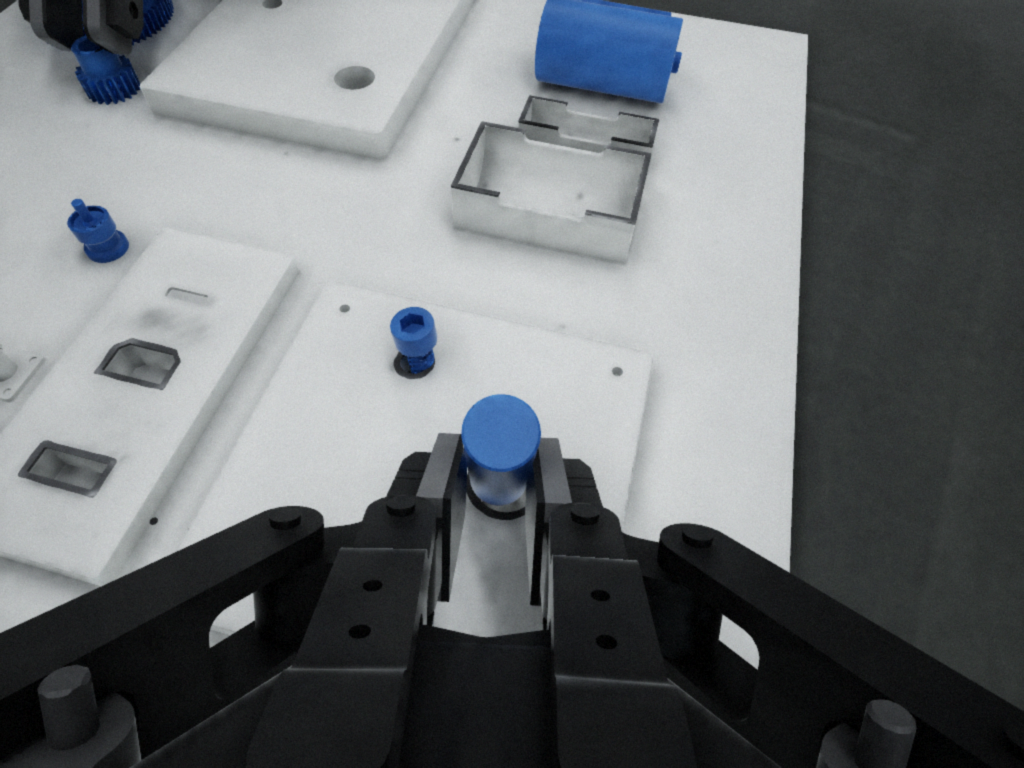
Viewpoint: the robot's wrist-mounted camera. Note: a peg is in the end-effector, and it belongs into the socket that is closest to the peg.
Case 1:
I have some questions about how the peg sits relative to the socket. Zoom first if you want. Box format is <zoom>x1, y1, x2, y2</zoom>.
<zoom>360, 250, 630, 520</zoom>
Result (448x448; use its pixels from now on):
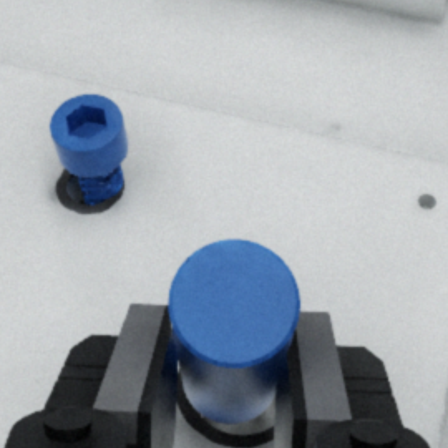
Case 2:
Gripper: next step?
Tilt the peg's top 15° farther from the camera, pivoting on its leading end. Shift the peg 2 mm right. Then guide it straight in.
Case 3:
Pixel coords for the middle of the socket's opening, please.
(242, 385)
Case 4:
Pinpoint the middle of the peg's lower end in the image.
(230, 375)
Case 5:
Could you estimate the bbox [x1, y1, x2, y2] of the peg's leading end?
[182, 328, 279, 424]
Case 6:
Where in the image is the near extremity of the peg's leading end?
(228, 424)
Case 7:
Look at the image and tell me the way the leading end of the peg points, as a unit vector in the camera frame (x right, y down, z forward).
[-0.02, 0.31, 0.95]
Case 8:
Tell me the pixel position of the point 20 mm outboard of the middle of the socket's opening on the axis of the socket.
(244, 330)
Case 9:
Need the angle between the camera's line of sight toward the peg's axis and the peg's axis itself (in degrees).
10°
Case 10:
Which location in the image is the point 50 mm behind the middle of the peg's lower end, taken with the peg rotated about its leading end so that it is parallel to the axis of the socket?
(235, 206)
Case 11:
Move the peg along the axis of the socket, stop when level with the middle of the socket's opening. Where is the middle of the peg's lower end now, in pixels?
(230, 384)
